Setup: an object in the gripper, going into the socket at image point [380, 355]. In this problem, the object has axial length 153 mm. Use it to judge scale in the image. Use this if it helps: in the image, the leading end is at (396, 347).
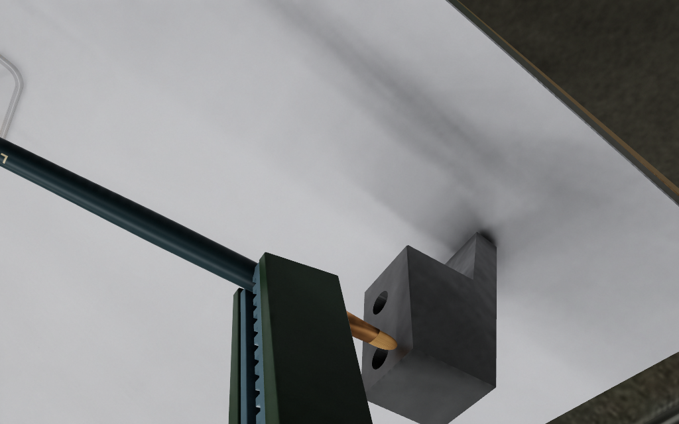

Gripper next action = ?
Tilt the object's tail end 2.0° farther from the camera, pivoting on its leading end. Shift the object 4 mm down in the image and 9 mm farther from the camera. Then push it straight in.
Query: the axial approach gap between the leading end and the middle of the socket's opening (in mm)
0
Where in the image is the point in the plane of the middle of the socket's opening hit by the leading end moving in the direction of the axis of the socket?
(397, 348)
